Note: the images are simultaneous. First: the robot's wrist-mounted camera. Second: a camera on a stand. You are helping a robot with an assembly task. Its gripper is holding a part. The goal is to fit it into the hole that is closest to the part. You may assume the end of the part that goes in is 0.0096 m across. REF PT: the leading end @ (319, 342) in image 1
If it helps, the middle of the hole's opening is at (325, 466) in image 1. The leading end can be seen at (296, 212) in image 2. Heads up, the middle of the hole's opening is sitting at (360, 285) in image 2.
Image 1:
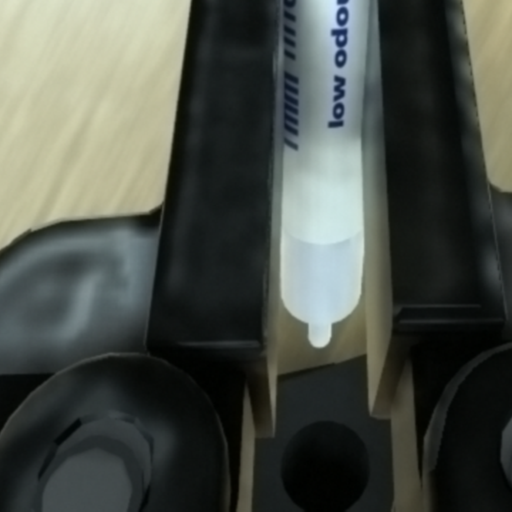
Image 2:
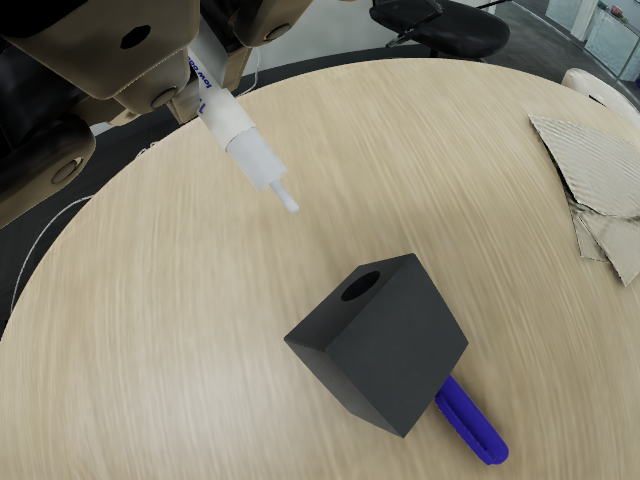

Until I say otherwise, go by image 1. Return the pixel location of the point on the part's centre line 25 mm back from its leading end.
(323, 205)
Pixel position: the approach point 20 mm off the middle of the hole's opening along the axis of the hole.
(330, 386)
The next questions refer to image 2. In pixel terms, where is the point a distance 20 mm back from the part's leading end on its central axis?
(252, 153)
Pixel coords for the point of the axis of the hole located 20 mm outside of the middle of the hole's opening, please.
(316, 225)
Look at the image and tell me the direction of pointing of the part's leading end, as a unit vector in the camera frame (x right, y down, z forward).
[0.60, 0.79, 0.10]
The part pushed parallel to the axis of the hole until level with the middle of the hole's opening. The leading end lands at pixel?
(352, 288)
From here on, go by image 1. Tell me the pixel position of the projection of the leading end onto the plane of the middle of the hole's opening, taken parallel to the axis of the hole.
(314, 447)
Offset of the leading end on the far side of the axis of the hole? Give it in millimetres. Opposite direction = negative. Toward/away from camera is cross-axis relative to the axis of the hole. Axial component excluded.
+2.5
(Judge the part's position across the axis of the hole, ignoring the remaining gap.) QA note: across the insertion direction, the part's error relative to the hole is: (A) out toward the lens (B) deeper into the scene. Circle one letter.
B
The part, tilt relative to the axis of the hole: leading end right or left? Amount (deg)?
0.7 degrees right
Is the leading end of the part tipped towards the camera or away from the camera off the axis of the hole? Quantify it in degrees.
1.2 degrees towards
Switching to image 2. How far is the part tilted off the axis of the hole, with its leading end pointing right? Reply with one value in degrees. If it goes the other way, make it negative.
+0.8
